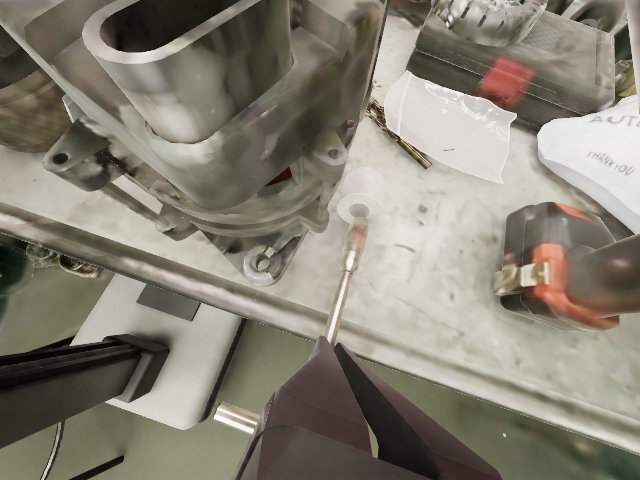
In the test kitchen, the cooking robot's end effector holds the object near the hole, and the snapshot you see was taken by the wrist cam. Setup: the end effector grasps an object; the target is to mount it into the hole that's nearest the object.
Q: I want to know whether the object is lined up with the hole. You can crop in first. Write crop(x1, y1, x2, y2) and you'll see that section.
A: crop(330, 190, 430, 290)
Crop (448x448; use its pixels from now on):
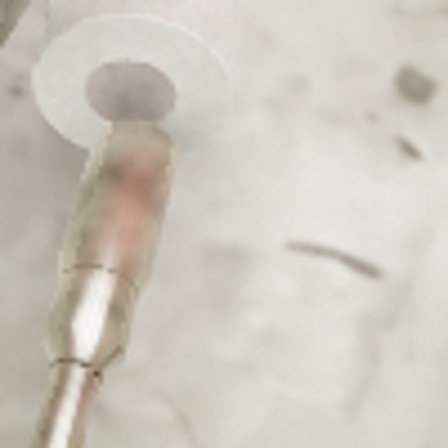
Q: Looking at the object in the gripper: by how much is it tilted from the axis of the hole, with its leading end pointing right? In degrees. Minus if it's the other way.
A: 4
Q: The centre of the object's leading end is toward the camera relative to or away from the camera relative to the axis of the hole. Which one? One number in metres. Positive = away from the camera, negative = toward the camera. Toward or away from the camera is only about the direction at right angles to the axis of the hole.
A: 0.006
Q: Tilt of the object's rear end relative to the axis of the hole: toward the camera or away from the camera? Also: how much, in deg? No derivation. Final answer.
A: Away, 1°
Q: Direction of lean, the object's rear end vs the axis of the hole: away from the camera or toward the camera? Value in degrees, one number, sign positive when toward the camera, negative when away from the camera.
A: -1
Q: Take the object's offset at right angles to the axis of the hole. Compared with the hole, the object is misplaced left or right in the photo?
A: Right
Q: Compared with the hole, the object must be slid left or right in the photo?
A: Left
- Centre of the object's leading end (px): (137, 147)
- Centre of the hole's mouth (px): (129, 94)
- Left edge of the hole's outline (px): (83, 87)
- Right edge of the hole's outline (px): (176, 101)
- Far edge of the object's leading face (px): (131, 174)
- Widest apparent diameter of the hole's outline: 94 px
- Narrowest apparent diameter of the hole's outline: 66 px
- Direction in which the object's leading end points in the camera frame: [0.30, -0.77, 0.56]
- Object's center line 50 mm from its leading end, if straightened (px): (91, 404)
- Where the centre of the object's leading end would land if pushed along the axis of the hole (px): (141, 119)
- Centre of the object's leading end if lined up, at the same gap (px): (124, 122)
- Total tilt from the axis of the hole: 4°
